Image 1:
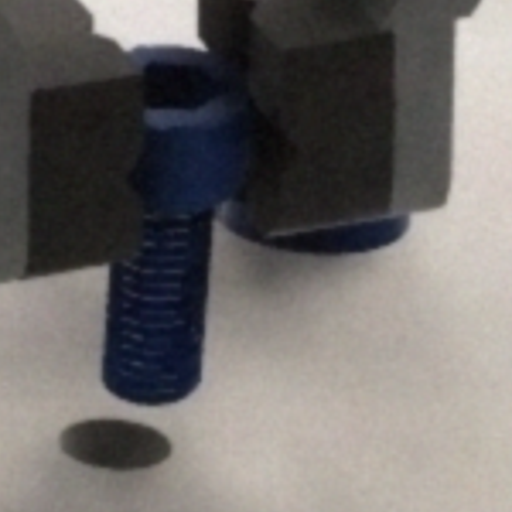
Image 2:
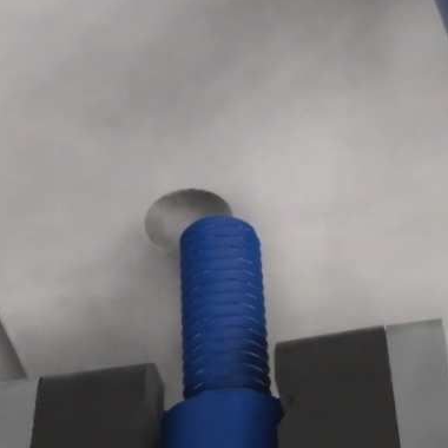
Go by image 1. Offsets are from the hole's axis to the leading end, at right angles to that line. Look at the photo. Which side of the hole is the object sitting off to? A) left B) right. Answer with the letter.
B

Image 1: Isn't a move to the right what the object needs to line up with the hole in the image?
No

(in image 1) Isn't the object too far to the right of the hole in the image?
Yes

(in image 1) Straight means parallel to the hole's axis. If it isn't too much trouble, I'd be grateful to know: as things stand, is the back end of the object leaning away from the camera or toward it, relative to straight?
Toward

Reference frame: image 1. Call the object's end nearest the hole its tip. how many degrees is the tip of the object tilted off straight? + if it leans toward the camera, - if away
-10°

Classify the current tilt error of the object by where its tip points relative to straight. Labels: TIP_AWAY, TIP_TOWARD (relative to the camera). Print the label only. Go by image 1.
TIP_AWAY

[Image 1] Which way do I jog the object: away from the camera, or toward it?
toward

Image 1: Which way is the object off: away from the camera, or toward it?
away

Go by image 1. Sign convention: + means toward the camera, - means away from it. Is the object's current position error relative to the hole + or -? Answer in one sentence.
The error is -.
